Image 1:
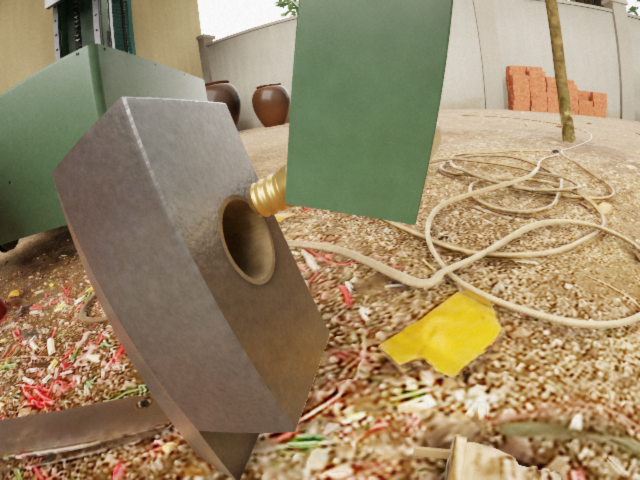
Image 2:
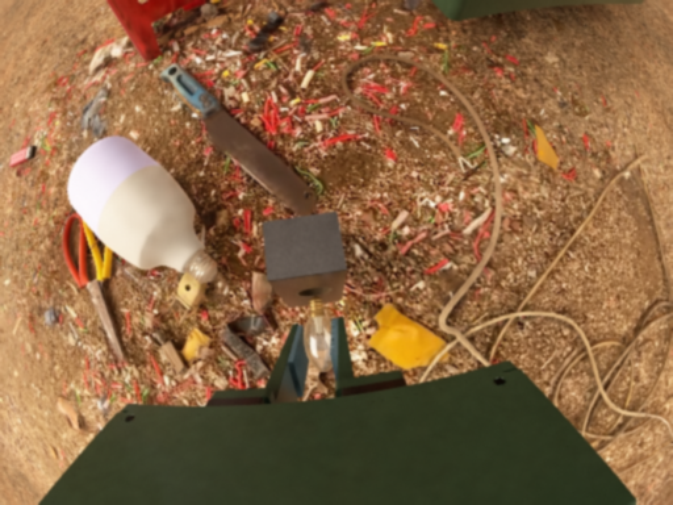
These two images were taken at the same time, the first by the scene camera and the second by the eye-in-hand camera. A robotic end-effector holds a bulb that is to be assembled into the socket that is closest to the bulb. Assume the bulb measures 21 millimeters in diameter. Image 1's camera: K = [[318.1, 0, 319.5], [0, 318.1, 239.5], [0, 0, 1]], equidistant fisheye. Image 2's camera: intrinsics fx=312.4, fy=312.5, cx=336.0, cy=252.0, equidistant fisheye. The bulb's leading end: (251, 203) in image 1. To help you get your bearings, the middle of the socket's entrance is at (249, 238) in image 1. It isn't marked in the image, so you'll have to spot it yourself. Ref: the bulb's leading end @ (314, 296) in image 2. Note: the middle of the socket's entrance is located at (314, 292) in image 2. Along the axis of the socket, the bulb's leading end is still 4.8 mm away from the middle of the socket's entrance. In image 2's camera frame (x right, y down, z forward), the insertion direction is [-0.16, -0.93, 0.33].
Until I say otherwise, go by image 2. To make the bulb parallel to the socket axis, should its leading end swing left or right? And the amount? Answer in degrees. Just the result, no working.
Left, 1°
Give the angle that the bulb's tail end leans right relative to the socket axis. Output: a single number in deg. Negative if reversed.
-1
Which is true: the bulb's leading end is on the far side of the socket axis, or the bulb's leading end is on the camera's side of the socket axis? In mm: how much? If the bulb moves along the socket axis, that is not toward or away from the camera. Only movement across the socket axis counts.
Camera's side, 8.0 mm
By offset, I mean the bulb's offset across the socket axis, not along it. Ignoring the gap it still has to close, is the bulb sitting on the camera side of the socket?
Yes
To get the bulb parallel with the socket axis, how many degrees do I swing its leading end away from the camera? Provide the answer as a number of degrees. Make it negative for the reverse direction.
-1
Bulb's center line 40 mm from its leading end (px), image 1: (406, 139)
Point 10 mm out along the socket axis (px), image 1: (282, 226)
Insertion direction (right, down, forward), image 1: [-0.89, 0.30, 0.33]
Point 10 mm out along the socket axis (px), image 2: (316, 306)
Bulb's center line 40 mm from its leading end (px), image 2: (322, 359)
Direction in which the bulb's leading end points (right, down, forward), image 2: [-0.13, -0.93, 0.35]
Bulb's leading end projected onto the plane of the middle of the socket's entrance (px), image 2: (313, 289)
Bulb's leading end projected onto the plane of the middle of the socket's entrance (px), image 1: (236, 210)
